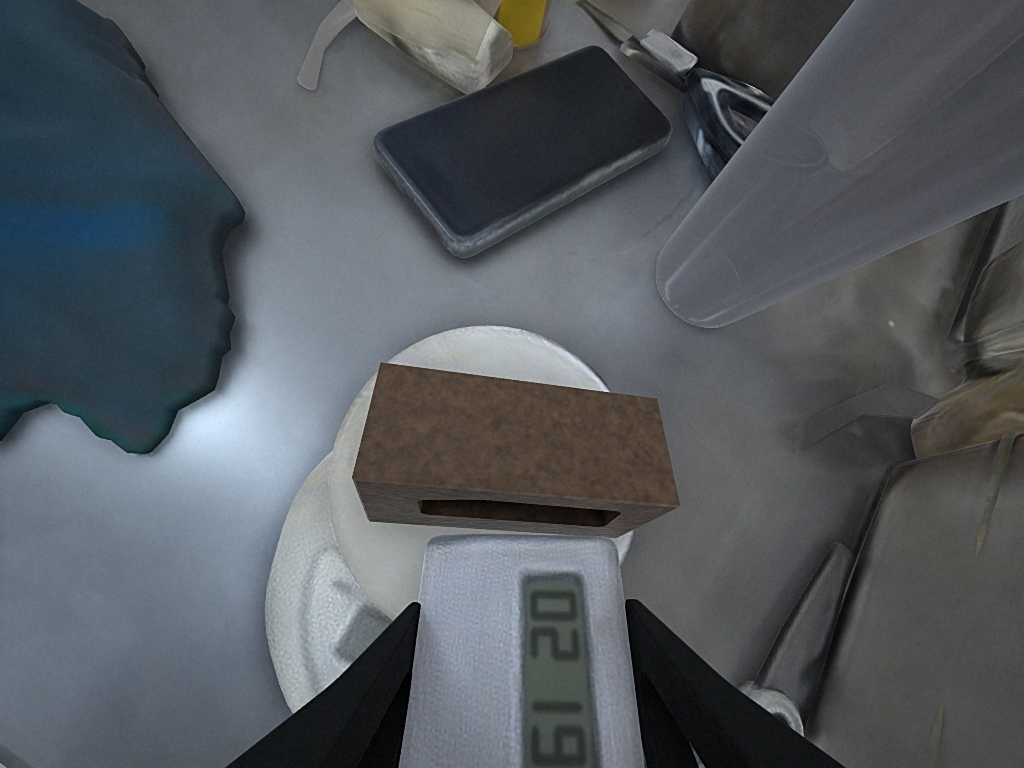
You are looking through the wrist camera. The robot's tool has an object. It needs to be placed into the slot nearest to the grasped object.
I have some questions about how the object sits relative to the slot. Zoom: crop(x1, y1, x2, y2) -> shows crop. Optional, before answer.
crop(340, 368, 740, 768)
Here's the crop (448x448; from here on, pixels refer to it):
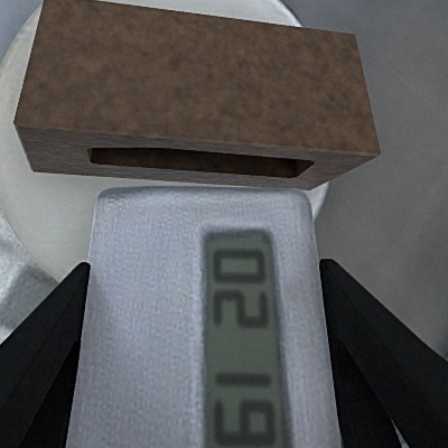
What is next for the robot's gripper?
Twist the object 12° clockwise, as seen from its back end. Move the object 10.9 mm towards the camera. Then push it straight in.
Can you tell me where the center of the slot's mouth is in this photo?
(202, 162)
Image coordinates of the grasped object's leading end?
(203, 191)
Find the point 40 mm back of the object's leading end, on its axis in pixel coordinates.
(203, 395)
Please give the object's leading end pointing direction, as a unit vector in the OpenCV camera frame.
[0.02, -0.83, 0.55]
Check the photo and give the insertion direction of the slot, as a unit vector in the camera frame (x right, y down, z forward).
[0.02, -0.84, 0.55]
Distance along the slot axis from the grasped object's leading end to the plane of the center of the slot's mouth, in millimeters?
4.5 mm
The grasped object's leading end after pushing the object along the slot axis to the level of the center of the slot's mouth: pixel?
(203, 173)
